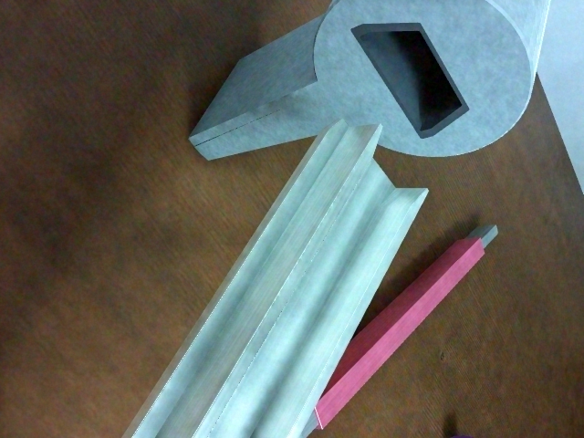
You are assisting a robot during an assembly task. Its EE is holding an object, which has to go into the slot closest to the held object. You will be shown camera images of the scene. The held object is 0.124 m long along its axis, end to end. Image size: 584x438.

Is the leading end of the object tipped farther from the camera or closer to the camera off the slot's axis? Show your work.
If it were straight, the object would be seen about 47° from end-on
It's seen about 58° from end-on
Its back end leans 58 - 47 = 11° farther from the camera, so its leading end points closer to the camera
Final answer: Closer
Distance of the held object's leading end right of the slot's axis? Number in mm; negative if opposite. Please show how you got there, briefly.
Leading end at (385, 159), slot at (415, 78)
Gap along the axis ≈ 28.9 mm
Pushed straight in, it lands at (415, 79)
Its miss has a component of 0.4 px right
Scale that way ≈ 4.01 px/mm
Offset = 0.4 / 4.01 = 0.1 mm
Final answer: 0.1
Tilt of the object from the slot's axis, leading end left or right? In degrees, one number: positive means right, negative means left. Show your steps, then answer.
Leading end at (385, 159)
50 mm back along its center line: (274, 351)
If it were straight, that would be at (311, 353)
The difference has a component of 36.9 px left
At about 5.39 px/mm, that's 36.9 / 5.39 = 6.8 mm
Its back end leans asin(6.8 / 50) = 8° that way, so its leading end points right
Final answer: 8
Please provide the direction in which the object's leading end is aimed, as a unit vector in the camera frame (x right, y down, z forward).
[0.49, -0.78, 0.39]
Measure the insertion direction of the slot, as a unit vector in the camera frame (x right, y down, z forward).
[0.35, -0.75, 0.56]
